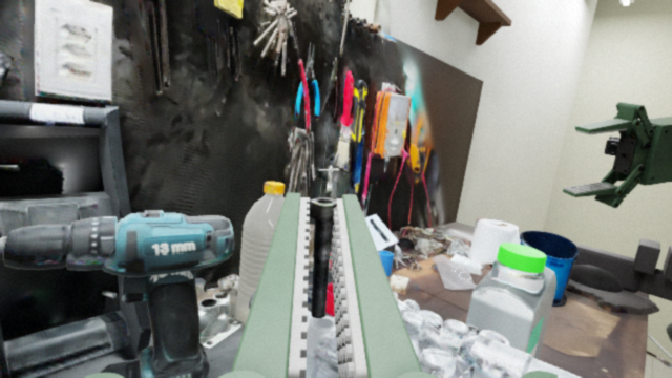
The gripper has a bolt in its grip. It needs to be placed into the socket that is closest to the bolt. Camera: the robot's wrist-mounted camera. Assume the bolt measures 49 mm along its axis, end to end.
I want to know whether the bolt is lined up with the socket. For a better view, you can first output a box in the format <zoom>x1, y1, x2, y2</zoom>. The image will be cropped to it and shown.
<zoom>250, 220, 380, 350</zoom>
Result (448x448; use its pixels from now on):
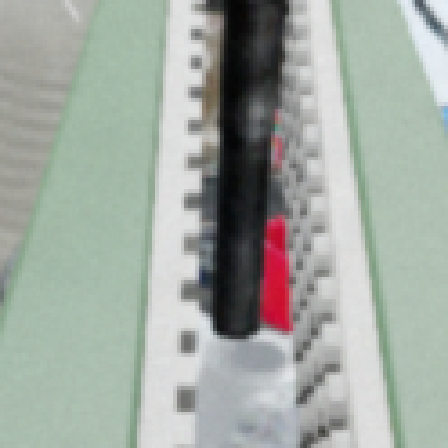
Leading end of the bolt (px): [235, 333]
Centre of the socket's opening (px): [256, 354]
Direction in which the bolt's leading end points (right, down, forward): [-0.06, 0.91, 0.42]
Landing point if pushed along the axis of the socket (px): [234, 342]
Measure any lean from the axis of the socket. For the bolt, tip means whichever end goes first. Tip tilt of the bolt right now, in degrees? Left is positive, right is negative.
-3°
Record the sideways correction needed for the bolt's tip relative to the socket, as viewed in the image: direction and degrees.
Left, 3°
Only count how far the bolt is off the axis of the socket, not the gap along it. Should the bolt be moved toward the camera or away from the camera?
toward the camera
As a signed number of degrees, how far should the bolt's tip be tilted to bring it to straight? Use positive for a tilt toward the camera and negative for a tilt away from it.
+15°
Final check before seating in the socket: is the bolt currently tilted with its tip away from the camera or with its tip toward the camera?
It is tilted with its tip 15° away from the camera.
